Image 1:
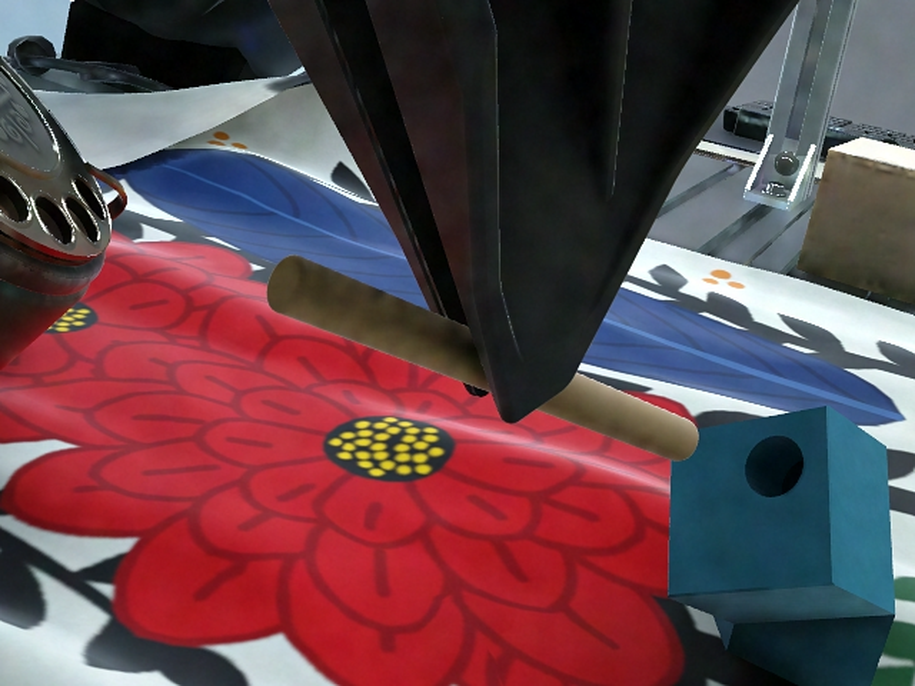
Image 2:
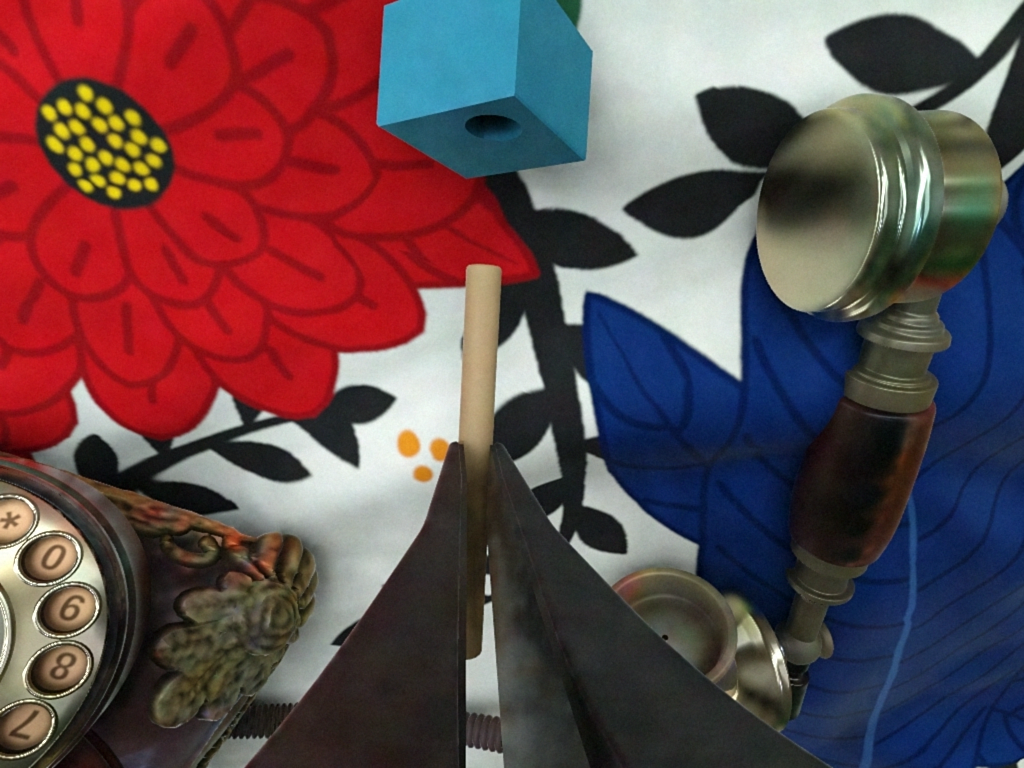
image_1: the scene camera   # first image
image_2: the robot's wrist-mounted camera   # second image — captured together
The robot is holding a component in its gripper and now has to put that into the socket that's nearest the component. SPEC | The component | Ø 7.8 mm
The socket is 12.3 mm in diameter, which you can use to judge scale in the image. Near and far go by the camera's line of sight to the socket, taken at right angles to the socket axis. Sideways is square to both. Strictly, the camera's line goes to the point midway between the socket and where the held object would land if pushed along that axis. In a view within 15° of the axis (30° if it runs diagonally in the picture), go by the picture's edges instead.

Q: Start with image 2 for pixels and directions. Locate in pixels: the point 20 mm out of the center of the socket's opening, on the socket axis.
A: (487, 221)
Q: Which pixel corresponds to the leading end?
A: (484, 266)
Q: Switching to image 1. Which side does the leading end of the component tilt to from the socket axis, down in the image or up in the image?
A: up
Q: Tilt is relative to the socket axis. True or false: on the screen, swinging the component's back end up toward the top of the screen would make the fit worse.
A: False
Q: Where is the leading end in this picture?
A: (681, 440)
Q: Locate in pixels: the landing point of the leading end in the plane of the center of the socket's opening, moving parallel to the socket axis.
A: (761, 485)
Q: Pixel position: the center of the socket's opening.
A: (773, 466)
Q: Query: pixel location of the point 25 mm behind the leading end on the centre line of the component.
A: (594, 405)
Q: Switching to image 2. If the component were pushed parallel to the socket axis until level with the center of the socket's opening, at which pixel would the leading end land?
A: (492, 136)
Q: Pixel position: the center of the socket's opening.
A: (493, 128)
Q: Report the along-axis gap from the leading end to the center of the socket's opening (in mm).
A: 29
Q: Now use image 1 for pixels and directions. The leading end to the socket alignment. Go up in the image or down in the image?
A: up
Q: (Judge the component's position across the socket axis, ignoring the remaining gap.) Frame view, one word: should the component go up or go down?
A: up
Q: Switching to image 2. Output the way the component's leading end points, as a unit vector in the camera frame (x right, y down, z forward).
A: [0.05, -1.00, -0.08]
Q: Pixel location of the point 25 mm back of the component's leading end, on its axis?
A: (478, 378)
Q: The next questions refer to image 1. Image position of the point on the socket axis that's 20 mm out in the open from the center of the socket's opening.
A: (720, 434)
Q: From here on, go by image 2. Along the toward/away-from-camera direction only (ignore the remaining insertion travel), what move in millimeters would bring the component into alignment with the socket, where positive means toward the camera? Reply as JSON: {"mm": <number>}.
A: {"mm": 4}
